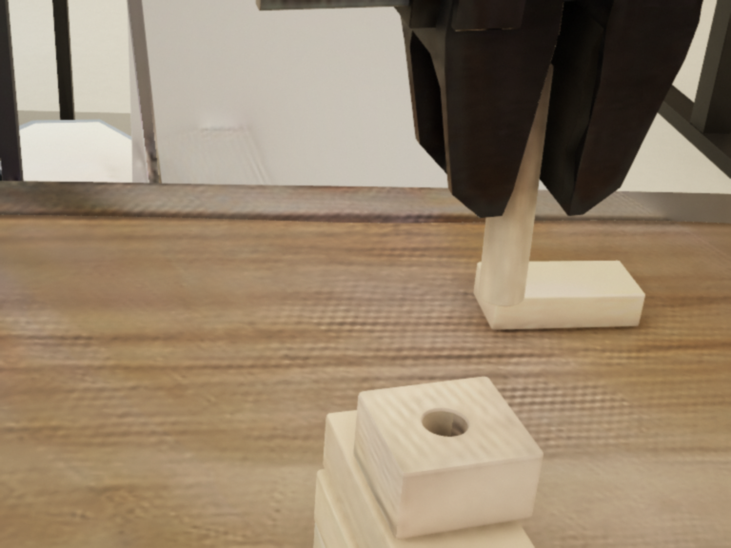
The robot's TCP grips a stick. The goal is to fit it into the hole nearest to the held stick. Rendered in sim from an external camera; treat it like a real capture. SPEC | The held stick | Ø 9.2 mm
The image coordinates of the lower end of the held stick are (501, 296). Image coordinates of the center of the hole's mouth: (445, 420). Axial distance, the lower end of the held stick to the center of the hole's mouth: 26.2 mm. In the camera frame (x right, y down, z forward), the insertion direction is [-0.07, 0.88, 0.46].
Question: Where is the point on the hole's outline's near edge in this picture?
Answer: (443, 434)
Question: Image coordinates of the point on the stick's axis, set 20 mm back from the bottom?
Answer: (511, 204)
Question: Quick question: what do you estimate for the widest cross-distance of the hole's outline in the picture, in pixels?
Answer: 47 px
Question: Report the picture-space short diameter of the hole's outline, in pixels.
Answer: 27 px
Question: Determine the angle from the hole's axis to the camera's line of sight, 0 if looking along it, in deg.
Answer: 55 degrees
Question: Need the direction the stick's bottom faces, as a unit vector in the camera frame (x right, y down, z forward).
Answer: [-0.04, 0.89, 0.46]
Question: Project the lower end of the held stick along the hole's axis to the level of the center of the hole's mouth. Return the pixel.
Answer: (485, 404)
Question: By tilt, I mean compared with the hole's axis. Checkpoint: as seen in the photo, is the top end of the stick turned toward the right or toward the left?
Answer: left
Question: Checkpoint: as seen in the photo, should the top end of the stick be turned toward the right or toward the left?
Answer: right
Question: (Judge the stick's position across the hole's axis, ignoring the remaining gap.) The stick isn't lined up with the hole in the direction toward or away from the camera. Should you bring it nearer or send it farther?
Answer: Nearer
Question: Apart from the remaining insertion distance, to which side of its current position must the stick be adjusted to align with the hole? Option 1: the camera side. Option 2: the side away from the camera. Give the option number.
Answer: 1
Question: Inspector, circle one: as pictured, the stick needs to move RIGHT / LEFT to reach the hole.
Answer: Left
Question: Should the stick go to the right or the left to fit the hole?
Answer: It should go to the left.
